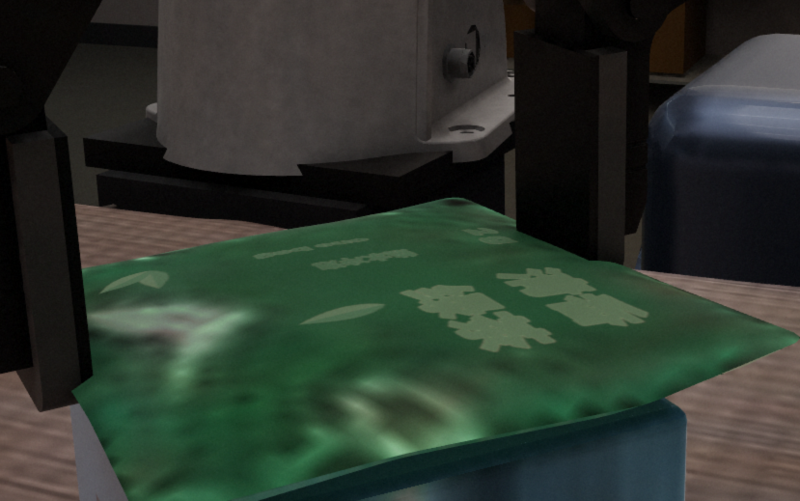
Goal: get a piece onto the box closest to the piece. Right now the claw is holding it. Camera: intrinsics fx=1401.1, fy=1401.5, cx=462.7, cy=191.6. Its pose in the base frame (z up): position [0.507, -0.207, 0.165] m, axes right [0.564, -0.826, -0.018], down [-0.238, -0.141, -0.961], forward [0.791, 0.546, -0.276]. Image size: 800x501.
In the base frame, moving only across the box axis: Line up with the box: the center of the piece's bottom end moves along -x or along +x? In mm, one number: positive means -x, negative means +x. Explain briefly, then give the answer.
Move right ≈ -2.4 mm, along [0.64, -0.77, 0.00]
Move farther from the camera ≈ 4.4 mm, along [0.77, 0.64, 0.00]
x: -2.4 × 0.64 + 4.4 × 0.77 = 1.9 mm
Answer: -1.9

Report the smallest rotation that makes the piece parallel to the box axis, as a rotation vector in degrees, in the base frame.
[3, 0, 0]

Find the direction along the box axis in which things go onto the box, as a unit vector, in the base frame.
[0.00, 0.00, -1.00]

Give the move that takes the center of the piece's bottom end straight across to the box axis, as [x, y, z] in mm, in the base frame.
[1.9, 4.7, 0.0]

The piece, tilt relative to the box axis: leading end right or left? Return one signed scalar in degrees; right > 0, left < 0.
2

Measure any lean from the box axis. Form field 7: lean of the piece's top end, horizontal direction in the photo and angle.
Left, 2°

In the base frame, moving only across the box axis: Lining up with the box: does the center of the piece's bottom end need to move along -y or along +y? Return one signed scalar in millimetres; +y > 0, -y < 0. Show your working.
Move right ≈ -2.4 mm, along [0.64, -0.77, 0.00]
Move farther from the camera ≈ 4.4 mm, along [0.77, 0.64, 0.00]
y: -2.4 × -0.77 + 4.4 × 0.64 = 4.7 mm
Answer: 4.7

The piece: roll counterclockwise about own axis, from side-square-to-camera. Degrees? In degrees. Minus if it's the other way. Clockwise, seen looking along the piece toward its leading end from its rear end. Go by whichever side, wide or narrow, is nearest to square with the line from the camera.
21

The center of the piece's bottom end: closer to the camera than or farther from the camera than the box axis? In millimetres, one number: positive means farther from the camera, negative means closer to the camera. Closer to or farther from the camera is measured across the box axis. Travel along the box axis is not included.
-4.4

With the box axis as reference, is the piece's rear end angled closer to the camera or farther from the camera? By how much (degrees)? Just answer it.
2° farther

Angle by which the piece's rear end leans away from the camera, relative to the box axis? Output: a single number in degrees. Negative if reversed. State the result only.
2
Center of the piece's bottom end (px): (360, 333)
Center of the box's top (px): (345, 356)
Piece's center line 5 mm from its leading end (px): (358, 301)
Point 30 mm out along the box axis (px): (336, 162)
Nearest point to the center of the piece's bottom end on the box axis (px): (344, 323)
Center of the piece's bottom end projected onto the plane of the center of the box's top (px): (362, 367)
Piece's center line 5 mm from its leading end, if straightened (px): (359, 301)
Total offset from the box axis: 5.0 mm
